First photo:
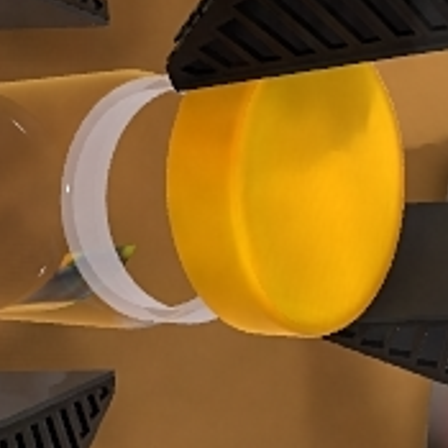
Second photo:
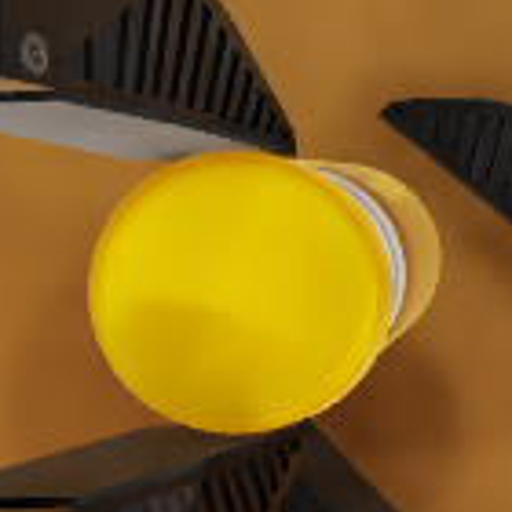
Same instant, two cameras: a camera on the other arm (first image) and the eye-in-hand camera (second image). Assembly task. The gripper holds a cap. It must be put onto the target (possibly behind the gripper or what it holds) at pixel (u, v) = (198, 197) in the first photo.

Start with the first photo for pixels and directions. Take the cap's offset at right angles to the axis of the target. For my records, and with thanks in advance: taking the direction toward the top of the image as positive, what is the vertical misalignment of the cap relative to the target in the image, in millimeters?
+2.3 mm
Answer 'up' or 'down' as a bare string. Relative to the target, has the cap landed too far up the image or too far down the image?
up
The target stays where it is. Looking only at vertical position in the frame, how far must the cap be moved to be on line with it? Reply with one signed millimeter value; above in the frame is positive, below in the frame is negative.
-2.3 mm
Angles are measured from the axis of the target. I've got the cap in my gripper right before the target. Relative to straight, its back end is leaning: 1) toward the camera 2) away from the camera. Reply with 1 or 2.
2
